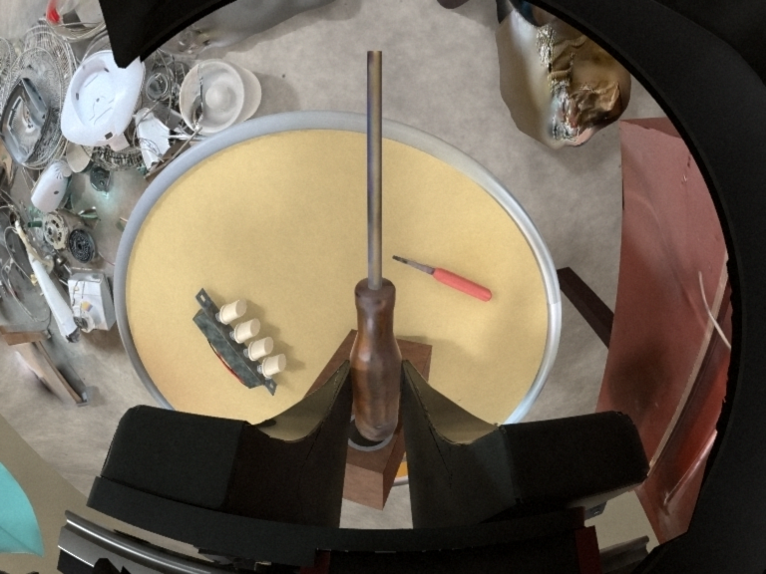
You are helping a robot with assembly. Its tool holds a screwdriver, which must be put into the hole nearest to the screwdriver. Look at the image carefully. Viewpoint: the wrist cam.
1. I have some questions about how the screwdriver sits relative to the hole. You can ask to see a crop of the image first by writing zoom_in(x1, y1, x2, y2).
zoom_in(310, 330, 500, 520)
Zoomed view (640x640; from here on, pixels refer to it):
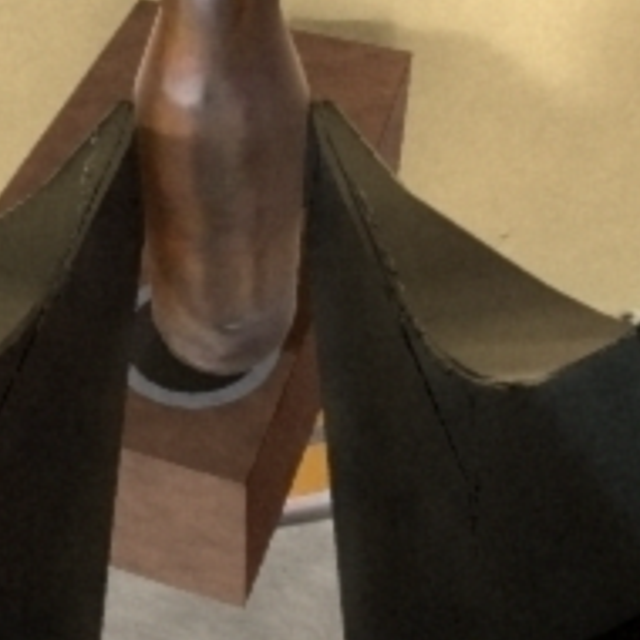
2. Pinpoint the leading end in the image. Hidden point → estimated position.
[223, 329]
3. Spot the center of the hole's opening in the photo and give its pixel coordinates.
[194, 338]
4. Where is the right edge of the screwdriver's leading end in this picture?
[284, 327]
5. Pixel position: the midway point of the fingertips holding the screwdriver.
[222, 90]
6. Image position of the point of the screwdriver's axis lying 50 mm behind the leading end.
[221, 95]
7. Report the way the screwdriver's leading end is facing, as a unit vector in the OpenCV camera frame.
[-0.01, 0.84, 0.54]
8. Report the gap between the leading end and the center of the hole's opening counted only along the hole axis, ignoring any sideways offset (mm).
4.9 mm
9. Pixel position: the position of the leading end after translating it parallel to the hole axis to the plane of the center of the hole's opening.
[224, 348]
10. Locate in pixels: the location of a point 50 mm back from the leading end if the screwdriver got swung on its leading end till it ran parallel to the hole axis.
[221, 77]
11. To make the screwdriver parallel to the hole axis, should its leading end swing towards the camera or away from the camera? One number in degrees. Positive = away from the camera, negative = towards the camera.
-4
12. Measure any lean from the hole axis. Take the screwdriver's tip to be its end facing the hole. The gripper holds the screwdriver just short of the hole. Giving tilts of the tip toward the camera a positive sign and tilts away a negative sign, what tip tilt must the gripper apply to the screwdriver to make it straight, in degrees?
+4°
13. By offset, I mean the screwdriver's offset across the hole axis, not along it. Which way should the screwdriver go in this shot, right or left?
It should go left.
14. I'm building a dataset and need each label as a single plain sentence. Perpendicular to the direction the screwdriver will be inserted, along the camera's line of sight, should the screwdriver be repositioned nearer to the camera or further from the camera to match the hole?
It should be repositioned further from the camera.
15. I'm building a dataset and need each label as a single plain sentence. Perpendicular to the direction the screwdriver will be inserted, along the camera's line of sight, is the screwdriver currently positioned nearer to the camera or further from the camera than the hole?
It is positioned nearer to the camera.
